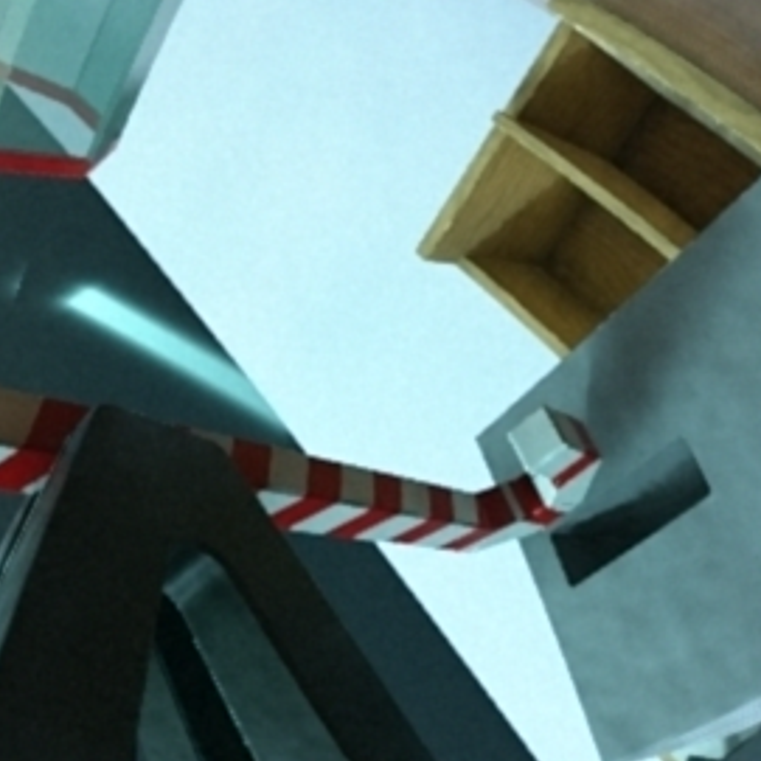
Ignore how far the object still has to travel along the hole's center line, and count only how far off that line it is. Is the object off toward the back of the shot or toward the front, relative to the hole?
Toward the back
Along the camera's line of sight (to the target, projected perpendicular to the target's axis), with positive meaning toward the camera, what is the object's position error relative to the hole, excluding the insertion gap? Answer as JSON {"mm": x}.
{"mm": -9}
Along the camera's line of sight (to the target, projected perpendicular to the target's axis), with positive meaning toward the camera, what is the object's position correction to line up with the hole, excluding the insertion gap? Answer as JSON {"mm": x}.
{"mm": 9}
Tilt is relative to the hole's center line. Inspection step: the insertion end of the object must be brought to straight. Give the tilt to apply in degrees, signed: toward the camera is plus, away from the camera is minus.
9°
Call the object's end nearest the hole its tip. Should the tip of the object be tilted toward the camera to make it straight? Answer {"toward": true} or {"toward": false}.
{"toward": true}
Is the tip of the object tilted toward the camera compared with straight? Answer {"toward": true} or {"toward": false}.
{"toward": false}
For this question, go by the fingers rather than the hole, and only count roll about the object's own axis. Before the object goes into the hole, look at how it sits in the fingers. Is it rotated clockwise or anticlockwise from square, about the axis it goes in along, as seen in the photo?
It's rotated anticlockwise from square.
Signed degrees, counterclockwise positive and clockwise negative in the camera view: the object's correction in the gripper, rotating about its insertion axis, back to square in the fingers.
-2°
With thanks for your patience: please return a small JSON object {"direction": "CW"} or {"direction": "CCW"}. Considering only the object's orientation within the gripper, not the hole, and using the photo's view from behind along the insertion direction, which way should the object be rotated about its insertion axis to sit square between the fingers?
{"direction": "CW"}
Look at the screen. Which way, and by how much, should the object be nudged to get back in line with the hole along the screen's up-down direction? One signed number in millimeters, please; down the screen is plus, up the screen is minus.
+1 mm
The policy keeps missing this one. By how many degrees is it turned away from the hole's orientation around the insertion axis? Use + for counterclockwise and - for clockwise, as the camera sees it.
3°
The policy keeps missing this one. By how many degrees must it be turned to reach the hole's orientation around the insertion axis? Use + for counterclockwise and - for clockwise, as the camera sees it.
-3°
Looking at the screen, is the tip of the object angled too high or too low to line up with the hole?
Too low
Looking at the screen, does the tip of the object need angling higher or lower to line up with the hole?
Higher
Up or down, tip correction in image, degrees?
Up 4°
